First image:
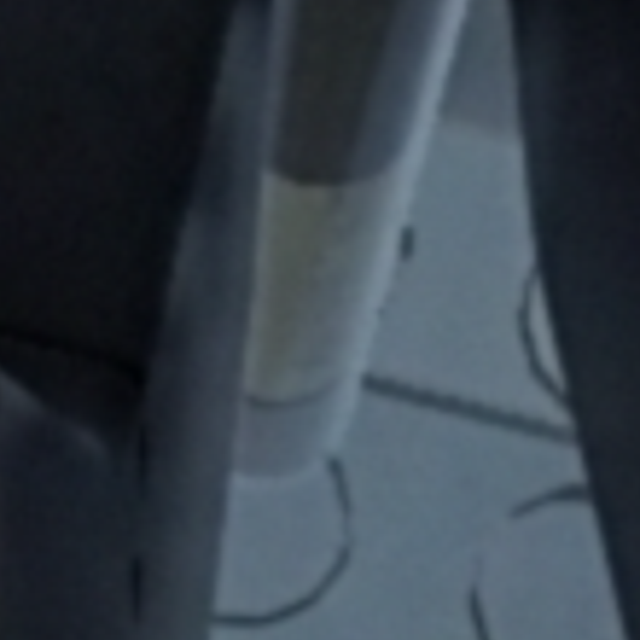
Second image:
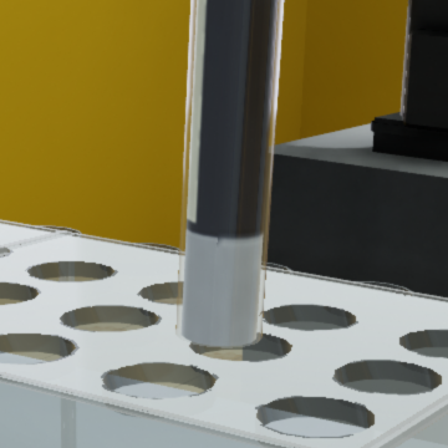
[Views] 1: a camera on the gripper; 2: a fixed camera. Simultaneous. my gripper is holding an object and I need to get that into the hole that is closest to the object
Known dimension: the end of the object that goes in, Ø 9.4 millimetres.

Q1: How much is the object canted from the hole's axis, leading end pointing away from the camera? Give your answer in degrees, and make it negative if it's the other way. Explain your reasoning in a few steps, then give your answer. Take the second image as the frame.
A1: Leading end at [218, 334]
30 mm back along its center line: [233, 59]
If it were straight, that would be at [228, 58]
The difference has a component of 0.3 px toward the camera
At about 0.9 px/mm, that's 0.3 / 0.9 = 0.3 mm
Its top leans asin(0.3 / 30) = 1° that way, so its leading end points away from the camera
=> 1
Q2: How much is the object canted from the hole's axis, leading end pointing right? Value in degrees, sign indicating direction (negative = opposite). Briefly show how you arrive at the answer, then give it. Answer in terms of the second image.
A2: Leading end at [218, 334]
30 mm back along its center line: [233, 59]
If it were straight, that would be at [228, 58]
The difference has a component of 5.4 px right
At about 9.67 px/mm, that's 5.4 / 9.67 = 0.6 mm
Its top leans asin(0.6 / 30) = 1° that way, so its leading end points left
=> -1
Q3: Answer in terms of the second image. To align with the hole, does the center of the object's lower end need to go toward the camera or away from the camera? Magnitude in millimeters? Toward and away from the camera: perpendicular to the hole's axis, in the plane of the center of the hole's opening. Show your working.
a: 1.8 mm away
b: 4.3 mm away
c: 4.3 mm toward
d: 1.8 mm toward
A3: The second image: leading end at [218, 334], hole at [241, 346]
The first image: leading end at [260, 401], hole at [239, 506]
Let g be the gap along the axis, d the offset away from the second image's camera, and s the offset to the right in the second image
s ≈ -2.5 mm
In the second image it looks 1.2 mm out along the axis: 0.95 g + 0.3 d = 1.2
In the first image it looks 5.5 mm out along the axis: 0.29 g - 0.78 d - 0.56 s = 5.5
Solving: g = 2.6 mm, d = -4.3 mm
=> b
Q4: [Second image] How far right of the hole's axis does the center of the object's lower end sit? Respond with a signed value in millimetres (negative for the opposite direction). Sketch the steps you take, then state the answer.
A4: Leading end at [218, 334], hole at [241, 346]
Gap along the axis ≈ 2.6 mm
Pushed straight in, it lands at [217, 357]
Its miss has a component of 22.8 px left
Scale that way ≈ 8.93 px/mm
Offset = 22.8 / 8.93 = 2.6 mm
=> -2.6
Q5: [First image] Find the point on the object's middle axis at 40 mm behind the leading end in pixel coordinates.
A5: [320, 103]
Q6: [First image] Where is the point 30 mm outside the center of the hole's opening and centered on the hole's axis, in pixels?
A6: [292, 317]
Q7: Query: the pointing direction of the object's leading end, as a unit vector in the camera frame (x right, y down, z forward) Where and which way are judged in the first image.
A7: [0.00, 0.55, 0.84]
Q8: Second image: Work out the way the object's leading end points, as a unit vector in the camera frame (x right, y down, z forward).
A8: [-0.08, 0.95, 0.30]
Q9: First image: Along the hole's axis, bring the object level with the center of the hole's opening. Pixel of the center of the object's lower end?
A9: [256, 416]
